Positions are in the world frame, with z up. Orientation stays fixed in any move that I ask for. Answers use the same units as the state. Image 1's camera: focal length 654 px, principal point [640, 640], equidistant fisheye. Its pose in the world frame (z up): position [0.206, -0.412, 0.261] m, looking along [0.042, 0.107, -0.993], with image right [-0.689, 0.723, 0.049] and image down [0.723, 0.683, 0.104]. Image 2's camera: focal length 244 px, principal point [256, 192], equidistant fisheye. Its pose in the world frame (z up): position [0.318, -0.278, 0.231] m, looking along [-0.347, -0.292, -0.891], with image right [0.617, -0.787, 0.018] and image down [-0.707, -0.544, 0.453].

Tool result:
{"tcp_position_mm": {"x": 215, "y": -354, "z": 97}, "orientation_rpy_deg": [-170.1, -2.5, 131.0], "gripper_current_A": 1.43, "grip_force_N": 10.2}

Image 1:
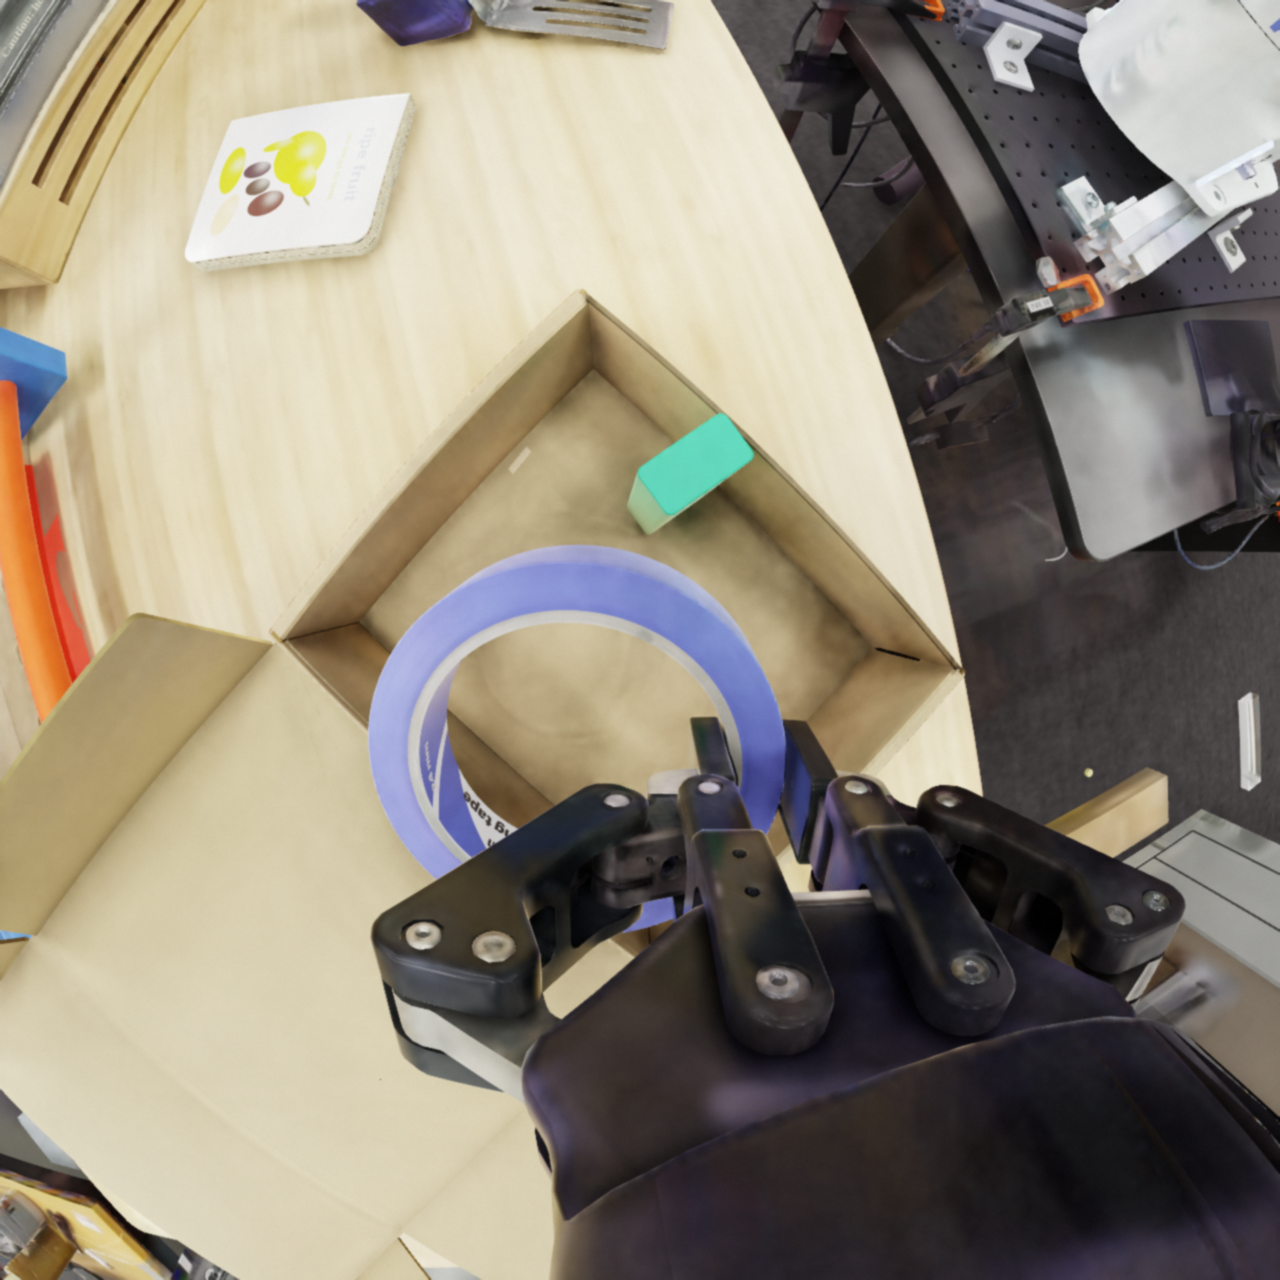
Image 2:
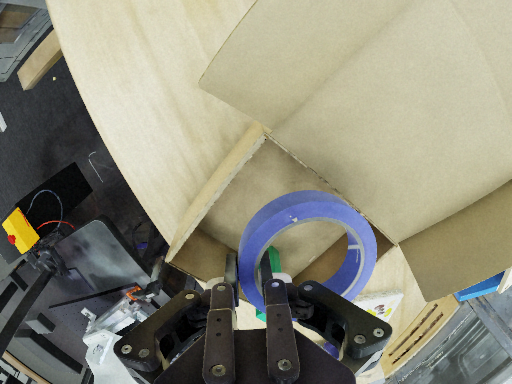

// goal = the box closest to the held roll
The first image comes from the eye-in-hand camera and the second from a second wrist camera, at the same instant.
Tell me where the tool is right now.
{"x": 215, "y": -354, "z": 97}
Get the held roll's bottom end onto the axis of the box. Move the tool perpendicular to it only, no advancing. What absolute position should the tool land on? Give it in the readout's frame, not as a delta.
{"x": 193, "y": -359, "z": 97}
